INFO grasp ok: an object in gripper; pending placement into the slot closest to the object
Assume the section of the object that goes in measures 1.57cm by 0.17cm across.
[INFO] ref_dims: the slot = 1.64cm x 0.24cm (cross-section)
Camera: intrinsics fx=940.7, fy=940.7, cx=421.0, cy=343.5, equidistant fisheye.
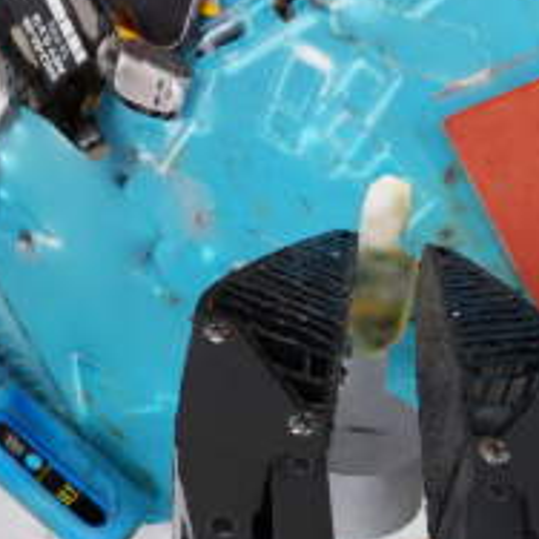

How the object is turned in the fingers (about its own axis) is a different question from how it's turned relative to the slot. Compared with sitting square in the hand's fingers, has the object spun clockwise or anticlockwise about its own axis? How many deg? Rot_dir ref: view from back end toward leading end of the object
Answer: anticlockwise, 1 deg

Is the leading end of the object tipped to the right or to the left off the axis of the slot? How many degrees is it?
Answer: 0 deg

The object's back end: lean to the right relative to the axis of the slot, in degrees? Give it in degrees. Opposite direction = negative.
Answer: 0

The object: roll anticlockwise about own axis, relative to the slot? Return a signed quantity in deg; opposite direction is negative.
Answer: 7

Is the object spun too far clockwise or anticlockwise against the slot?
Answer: anticlockwise

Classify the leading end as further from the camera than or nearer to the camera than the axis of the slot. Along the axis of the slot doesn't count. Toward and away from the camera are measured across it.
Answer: further

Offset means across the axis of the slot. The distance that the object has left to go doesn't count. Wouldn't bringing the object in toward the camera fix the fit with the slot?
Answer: Yes
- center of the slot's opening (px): [356, 429]
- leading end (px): [371, 357]
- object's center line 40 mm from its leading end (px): [382, 197]
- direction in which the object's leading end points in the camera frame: [-0.09, 0.86, 0.50]
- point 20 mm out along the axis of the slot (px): [360, 361]
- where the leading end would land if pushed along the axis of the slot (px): [367, 421]
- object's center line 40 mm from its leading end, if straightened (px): [381, 200]
